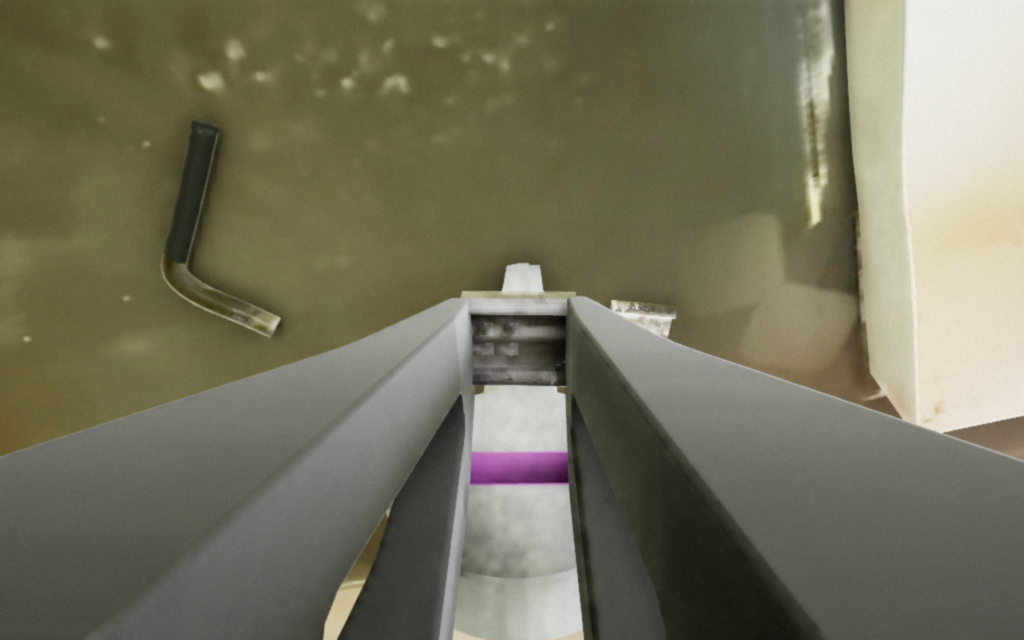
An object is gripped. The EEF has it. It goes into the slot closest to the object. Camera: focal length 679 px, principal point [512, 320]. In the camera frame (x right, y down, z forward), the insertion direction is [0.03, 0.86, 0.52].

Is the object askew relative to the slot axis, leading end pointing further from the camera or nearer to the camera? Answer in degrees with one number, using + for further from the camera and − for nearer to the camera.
-1
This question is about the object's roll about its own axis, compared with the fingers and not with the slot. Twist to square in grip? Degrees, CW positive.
-3°
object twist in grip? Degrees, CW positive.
+3°
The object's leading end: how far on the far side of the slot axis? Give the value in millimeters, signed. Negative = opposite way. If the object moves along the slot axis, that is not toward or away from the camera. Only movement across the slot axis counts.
2.3
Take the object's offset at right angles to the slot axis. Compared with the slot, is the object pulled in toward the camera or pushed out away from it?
Pushed out
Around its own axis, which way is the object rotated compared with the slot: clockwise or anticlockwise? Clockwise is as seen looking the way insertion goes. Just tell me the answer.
Clockwise
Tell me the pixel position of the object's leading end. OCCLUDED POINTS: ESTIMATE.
[520, 380]
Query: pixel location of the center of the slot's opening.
[518, 467]
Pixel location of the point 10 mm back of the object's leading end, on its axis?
[518, 319]
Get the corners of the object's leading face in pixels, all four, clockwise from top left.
[468, 371], [574, 373], [574, 390], [464, 388]
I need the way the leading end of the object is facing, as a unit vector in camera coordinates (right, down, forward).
[0.03, 0.86, 0.51]
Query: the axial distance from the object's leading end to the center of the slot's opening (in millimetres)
14.3 mm
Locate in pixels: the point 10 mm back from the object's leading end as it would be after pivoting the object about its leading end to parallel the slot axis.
[518, 319]
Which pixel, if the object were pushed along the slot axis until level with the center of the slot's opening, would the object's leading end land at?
[522, 457]
